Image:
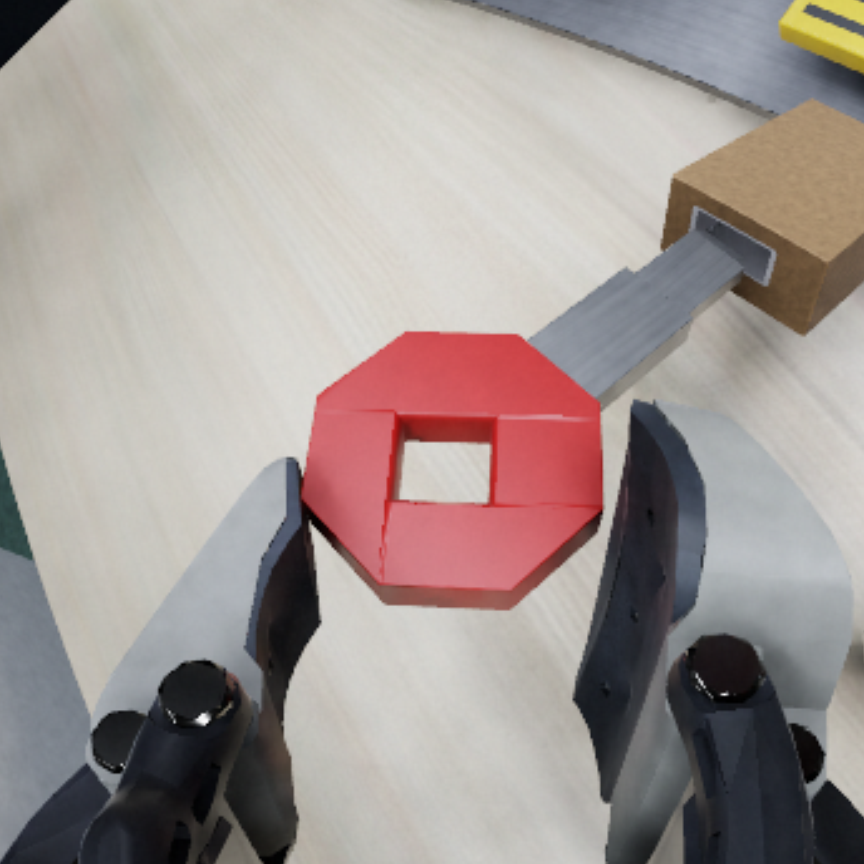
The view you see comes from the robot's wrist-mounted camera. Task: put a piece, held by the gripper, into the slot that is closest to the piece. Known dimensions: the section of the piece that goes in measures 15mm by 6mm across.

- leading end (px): (725, 247)
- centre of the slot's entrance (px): (730, 245)
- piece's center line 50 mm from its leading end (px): (527, 405)
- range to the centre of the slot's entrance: 15.9 cm
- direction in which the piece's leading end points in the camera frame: [0.75, -0.59, 0.29]
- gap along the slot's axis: 2.0 mm
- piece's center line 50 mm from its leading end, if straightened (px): (532, 382)
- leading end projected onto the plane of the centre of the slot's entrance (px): (731, 243)
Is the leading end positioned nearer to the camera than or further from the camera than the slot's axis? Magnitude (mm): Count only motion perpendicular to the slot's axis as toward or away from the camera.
nearer, 0.5 mm
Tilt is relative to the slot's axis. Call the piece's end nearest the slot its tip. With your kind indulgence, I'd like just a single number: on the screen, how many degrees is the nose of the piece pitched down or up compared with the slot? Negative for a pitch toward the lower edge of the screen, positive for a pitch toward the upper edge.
+3°
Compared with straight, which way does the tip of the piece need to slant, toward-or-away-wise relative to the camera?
Away from the camera
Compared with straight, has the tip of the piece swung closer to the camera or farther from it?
closer
